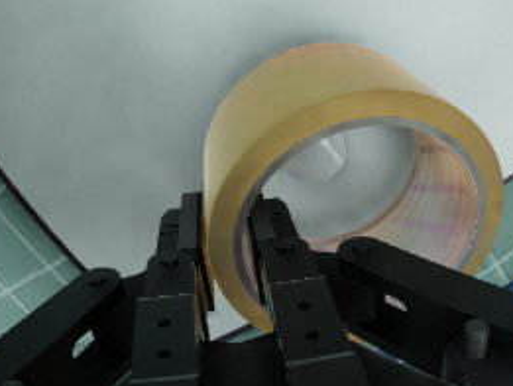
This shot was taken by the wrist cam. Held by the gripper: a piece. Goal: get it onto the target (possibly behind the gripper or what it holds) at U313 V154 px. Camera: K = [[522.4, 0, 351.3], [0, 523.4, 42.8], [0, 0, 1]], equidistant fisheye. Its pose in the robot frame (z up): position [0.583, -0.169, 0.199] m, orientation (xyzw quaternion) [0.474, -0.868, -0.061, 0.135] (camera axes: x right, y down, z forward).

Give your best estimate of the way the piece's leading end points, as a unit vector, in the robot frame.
[0.05, 0.08, -1.00]
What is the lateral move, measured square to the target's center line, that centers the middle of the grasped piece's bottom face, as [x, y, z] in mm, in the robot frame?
[0.9, 4.1, 0.0]
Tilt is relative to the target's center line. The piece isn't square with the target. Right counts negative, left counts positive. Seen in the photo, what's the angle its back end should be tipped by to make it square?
5.1°
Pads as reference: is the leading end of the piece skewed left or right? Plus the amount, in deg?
0.2° right
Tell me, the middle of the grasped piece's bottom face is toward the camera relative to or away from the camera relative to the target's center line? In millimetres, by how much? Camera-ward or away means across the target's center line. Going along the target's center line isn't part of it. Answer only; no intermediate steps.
0.4 mm toward
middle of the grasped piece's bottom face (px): [325, 159]
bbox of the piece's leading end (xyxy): [204, 42, 436, 256]
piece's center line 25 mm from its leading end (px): [341, 190]
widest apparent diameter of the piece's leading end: 238 px
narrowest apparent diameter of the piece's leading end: 208 px
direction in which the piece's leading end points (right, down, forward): [-0.27, -0.23, 0.93]
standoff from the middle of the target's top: 8.1 mm
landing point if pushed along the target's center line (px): [322, 150]
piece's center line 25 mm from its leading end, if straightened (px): [334, 190]
